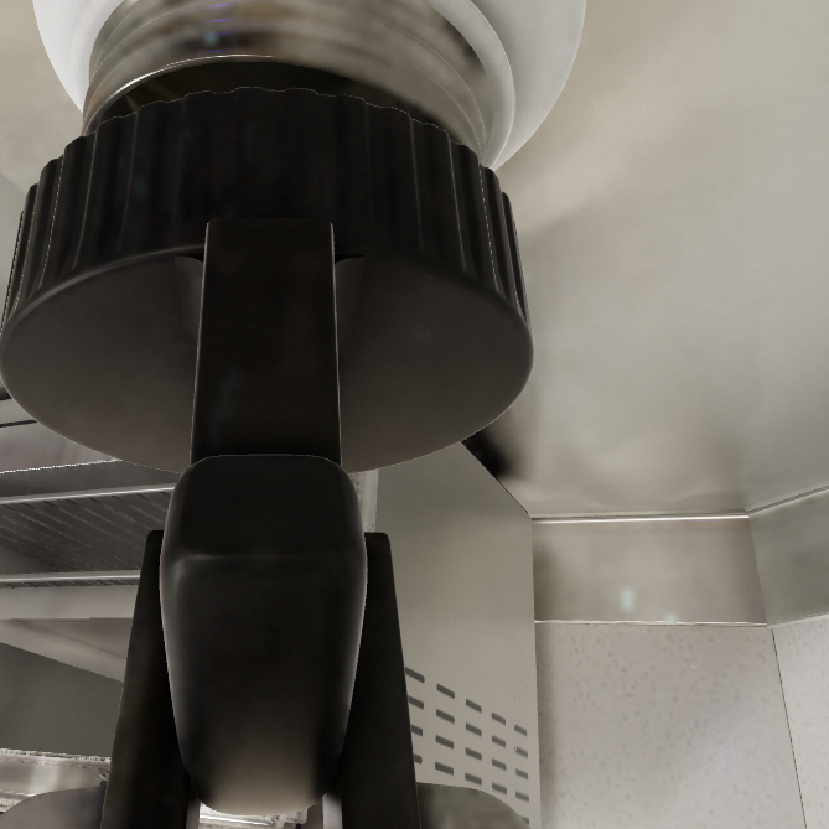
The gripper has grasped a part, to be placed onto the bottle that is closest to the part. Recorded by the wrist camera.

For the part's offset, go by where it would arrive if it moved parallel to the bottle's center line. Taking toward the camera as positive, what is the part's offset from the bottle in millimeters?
-4.8 mm
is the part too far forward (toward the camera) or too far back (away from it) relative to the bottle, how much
too far back, 4.8 mm
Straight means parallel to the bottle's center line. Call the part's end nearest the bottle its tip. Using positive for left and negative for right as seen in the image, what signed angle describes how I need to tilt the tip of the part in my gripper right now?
-7.1°
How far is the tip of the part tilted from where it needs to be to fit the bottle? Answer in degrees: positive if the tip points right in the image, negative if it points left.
-7.1°
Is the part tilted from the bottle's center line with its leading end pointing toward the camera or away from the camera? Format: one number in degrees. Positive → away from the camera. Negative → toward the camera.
1.3
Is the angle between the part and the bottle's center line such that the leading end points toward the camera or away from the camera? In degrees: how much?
Away, 1.3°
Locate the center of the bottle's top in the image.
(276, 199)
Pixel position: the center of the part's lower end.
(269, 252)
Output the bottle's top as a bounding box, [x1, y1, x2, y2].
[79, 53, 481, 301]
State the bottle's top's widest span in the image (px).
409 px
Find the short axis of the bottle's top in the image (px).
238 px
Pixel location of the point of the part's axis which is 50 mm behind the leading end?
(266, 627)
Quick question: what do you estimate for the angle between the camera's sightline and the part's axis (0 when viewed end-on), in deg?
56.6°
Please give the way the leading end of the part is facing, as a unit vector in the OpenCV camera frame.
[-0.02, -0.81, 0.58]
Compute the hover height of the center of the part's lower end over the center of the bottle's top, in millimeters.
6.0 mm
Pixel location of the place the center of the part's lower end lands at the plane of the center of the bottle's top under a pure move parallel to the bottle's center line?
(274, 218)
